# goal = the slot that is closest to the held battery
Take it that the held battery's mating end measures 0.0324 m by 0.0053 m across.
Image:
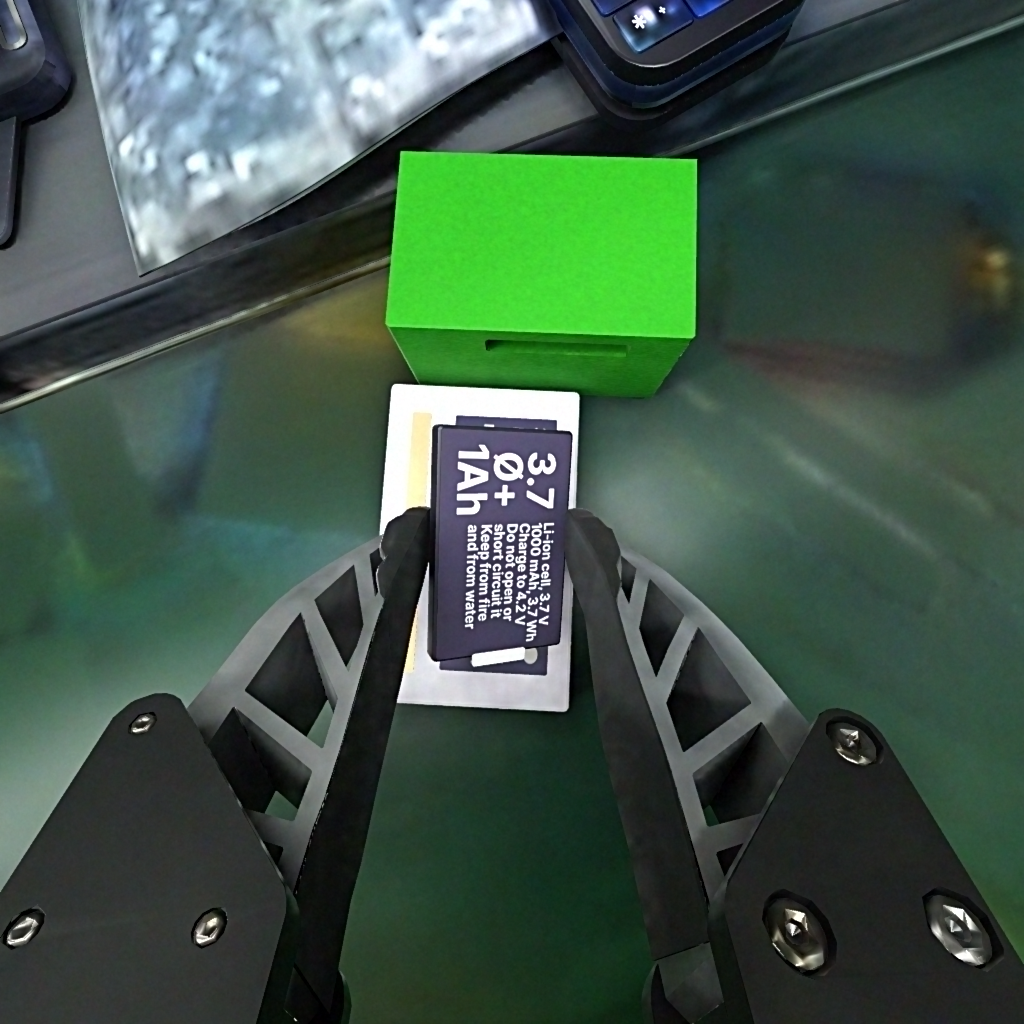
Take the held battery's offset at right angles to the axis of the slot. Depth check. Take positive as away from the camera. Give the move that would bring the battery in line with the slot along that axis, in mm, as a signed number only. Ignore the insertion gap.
+3.7

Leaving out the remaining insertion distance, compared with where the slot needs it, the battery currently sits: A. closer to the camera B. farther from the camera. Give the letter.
A

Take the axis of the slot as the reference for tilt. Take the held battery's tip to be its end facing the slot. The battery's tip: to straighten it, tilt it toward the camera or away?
Away, by 15.5°.

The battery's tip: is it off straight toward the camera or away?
Toward, by 15.5°.

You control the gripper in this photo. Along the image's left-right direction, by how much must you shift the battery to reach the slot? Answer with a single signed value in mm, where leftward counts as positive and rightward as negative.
-10.7 mm

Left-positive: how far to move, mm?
-10.7 mm

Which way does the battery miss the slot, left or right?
left
